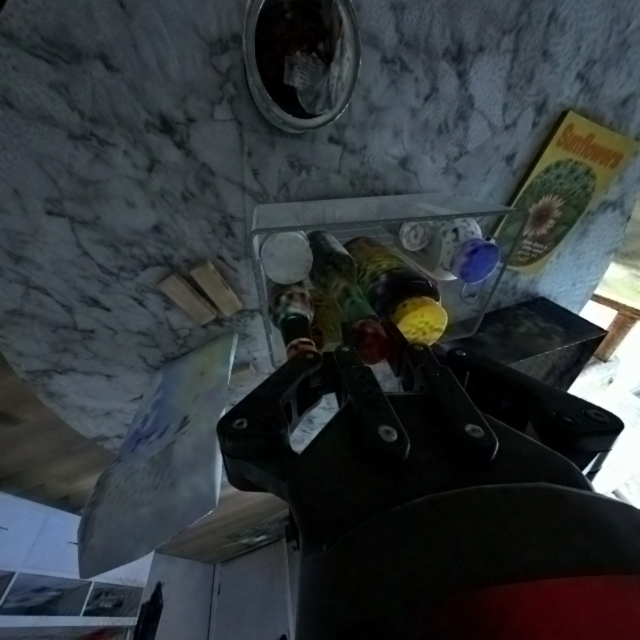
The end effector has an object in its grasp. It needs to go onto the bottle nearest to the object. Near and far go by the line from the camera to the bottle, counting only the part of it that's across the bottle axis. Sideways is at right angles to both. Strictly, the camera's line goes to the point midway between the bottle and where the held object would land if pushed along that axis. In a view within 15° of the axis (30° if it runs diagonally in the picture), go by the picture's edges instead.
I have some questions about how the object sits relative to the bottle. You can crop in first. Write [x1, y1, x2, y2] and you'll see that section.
[310, 280, 410, 380]
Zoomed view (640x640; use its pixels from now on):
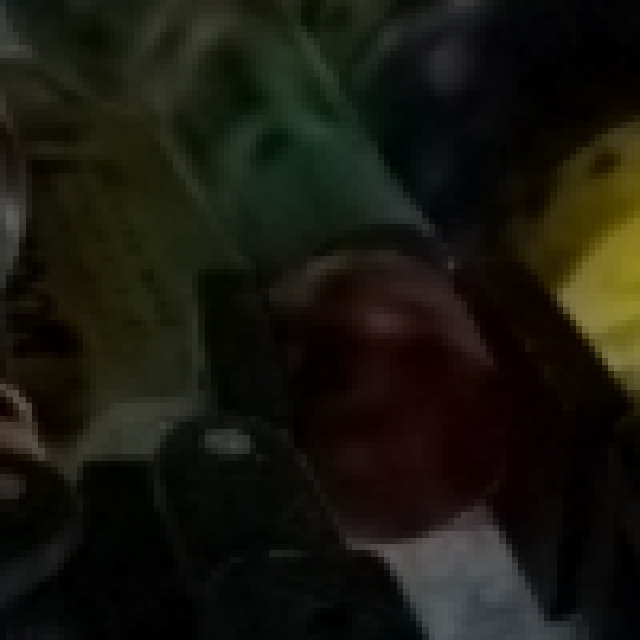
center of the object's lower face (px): (356, 351)
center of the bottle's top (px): (367, 301)
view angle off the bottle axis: 44.0°
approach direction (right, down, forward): [-0.22, -0.57, 0.79]
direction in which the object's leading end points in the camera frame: [-0.01, -0.45, 0.89]
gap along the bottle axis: 8.9 mm
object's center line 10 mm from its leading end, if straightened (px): (392, 411)
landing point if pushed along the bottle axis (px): (326, 302)
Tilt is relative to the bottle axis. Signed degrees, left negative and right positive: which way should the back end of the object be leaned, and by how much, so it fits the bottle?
+6.1°
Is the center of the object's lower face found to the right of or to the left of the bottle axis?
left
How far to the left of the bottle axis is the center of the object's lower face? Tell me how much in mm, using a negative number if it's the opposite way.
3.9
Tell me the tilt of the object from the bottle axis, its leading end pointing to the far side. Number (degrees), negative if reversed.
13.9
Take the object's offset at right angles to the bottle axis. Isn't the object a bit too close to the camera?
Yes
